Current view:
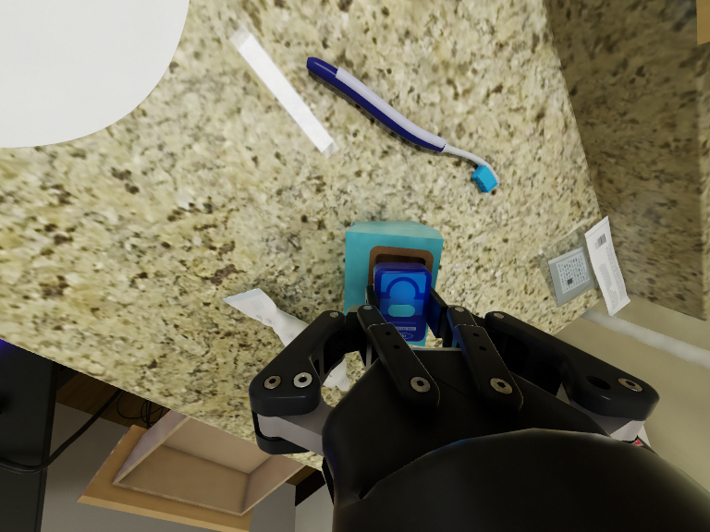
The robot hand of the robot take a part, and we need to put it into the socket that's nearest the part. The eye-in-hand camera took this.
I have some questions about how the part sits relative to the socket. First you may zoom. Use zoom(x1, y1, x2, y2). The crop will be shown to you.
zoom(340, 220, 470, 350)
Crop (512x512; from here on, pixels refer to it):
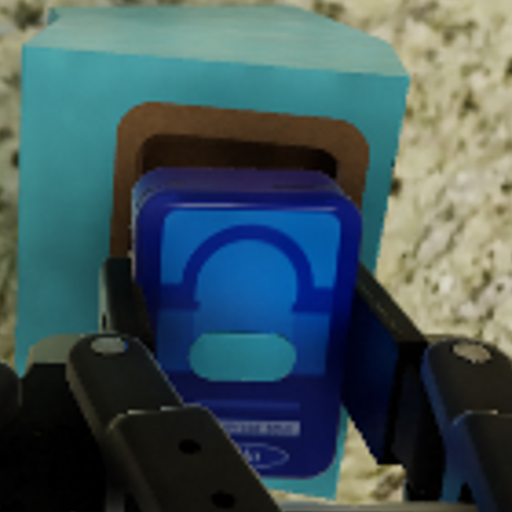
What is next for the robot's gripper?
Tilt the part's rear end 11° left and 3° away from the camera, pivoting on its leading end. Move the part 1 mm left and 3 mm toward the camera. Then push it straight in.
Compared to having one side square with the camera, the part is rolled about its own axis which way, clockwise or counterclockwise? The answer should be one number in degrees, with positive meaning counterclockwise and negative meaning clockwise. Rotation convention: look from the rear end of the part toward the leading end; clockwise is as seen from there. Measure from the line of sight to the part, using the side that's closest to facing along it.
-21
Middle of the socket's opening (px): (224, 273)
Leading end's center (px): (226, 302)
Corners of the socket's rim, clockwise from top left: (137, 129), (347, 150), (306, 406), (120, 377)
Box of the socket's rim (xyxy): [120, 129, 347, 406]
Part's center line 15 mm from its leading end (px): (238, 337)
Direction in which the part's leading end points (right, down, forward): [0.04, -0.29, 0.96]
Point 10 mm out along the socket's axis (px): (222, 295)
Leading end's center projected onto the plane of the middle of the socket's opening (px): (228, 286)
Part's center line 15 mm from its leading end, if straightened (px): (221, 340)
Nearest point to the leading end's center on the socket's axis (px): (222, 288)
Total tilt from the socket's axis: 12°
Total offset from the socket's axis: 3 mm
